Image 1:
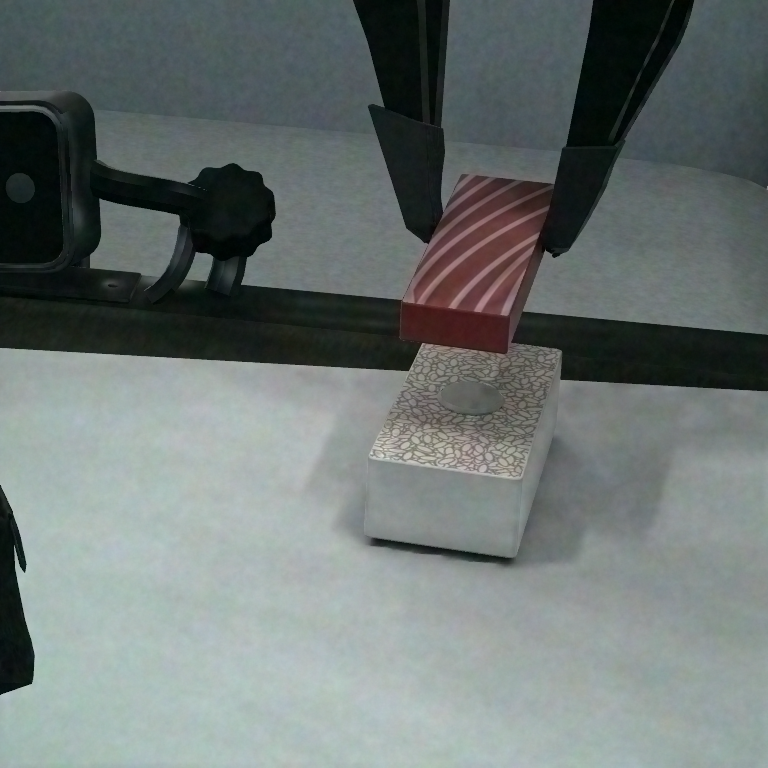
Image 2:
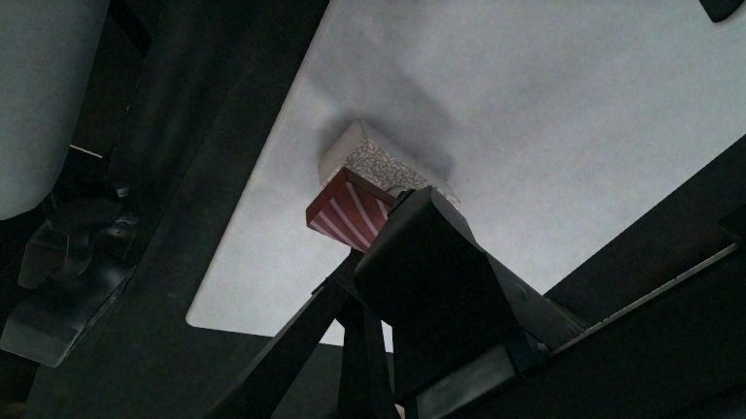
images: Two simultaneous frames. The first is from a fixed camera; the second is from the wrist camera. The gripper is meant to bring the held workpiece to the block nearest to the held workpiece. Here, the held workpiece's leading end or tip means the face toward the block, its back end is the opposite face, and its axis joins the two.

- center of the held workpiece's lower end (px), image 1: [481, 278]
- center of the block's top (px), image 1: [471, 395]
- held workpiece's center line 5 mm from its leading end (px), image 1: [482, 258]
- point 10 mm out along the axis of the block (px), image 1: [474, 356]
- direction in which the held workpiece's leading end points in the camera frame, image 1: [-0.04, 0.89, 0.46]
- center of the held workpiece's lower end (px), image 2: [394, 227]
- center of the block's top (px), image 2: [396, 199]
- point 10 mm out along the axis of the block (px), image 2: [401, 212]
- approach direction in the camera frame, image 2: [-0.19, -0.62, 0.76]
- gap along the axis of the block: 26 mm
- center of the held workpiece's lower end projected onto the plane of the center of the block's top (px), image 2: [381, 192]
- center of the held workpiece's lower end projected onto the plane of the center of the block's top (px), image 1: [474, 377]

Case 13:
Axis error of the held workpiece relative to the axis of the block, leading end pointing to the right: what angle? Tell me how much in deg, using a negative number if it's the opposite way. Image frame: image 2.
-0.4

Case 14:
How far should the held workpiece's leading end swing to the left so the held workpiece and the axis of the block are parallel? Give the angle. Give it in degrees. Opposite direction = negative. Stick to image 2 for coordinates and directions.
-0.4

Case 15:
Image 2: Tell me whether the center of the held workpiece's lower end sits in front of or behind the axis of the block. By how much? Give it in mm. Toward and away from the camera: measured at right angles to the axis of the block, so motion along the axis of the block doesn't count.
in front, 8 mm

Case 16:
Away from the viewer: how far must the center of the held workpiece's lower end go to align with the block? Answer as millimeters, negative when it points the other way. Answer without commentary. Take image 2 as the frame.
8

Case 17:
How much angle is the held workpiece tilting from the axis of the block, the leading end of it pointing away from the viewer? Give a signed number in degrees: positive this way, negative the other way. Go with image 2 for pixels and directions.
-1.7

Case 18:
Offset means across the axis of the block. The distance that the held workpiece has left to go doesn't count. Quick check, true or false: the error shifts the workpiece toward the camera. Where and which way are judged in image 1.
False

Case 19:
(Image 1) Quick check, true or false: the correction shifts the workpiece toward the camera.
True

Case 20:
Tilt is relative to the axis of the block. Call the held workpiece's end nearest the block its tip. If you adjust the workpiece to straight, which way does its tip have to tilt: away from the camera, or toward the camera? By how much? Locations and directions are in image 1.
Toward the camera, 1.6 degrees

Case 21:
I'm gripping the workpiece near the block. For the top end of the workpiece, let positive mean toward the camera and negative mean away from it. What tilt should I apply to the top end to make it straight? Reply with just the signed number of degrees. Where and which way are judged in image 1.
-1.6

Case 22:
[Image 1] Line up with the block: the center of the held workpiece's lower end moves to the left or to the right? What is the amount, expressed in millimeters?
0 mm
